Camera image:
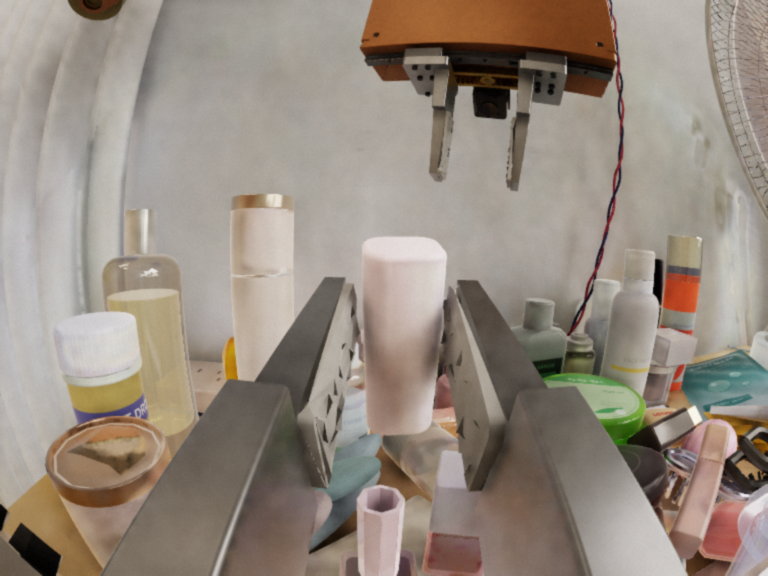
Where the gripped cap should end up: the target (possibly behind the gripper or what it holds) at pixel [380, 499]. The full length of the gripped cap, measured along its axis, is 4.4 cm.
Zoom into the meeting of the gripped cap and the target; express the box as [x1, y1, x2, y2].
[210, 216, 570, 576]
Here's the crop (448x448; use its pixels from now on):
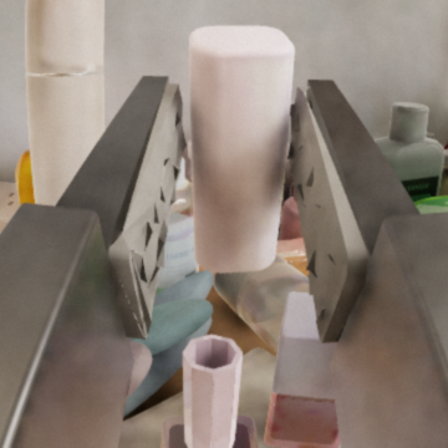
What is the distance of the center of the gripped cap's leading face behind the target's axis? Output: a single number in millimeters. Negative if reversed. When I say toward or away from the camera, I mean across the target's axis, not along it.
0
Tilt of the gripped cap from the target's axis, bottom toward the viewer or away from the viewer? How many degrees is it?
away, 14 degrees
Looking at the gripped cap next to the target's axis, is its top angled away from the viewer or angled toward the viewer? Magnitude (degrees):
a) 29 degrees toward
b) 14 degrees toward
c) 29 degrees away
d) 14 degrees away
b
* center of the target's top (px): (212, 352)
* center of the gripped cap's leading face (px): (233, 245)
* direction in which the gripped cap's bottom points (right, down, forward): [0.00, 0.93, 0.37]
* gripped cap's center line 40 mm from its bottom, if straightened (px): (240, 47)
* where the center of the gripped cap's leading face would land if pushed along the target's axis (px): (228, 354)
